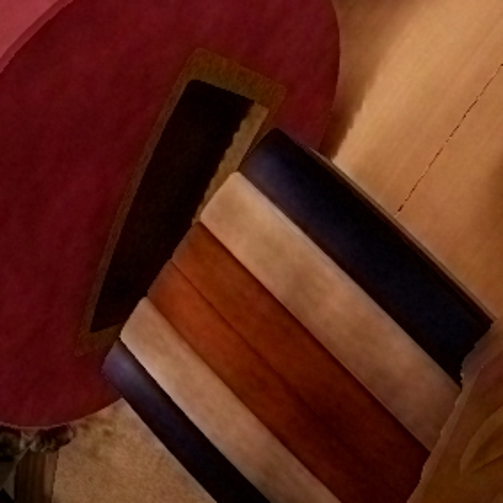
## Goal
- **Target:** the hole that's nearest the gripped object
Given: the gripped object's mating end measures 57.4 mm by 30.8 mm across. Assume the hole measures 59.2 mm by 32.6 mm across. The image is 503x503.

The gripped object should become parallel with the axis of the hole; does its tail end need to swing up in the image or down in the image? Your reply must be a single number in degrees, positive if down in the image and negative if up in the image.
-10

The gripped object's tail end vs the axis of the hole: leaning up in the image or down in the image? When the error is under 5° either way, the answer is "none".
Down

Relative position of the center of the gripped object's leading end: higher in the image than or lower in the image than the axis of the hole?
Lower

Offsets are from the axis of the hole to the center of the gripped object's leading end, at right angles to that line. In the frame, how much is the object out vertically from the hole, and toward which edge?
3 mm, toward the bottom edge

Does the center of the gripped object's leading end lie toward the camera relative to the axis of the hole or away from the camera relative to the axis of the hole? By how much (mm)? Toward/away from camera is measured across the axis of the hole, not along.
Toward, 7 mm

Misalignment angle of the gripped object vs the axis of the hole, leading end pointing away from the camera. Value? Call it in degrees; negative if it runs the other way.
-2

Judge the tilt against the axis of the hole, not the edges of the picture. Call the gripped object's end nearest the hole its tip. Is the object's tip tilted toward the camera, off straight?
Yes.

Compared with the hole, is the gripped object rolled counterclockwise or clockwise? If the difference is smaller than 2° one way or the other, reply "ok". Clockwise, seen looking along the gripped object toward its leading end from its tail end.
Clockwise

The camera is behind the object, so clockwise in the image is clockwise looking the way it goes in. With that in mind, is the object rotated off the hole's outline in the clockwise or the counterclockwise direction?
It's rotated off in the clockwise direction.

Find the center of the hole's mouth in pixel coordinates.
(176, 212)

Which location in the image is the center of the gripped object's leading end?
(211, 256)

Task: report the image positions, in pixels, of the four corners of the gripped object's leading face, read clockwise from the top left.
(269, 121), (330, 160), (180, 345), (94, 369)

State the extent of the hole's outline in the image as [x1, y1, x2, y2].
[87, 77, 271, 334]

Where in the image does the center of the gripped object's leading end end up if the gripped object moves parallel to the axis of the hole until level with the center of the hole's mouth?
(153, 214)

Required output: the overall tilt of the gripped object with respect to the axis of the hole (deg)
10°
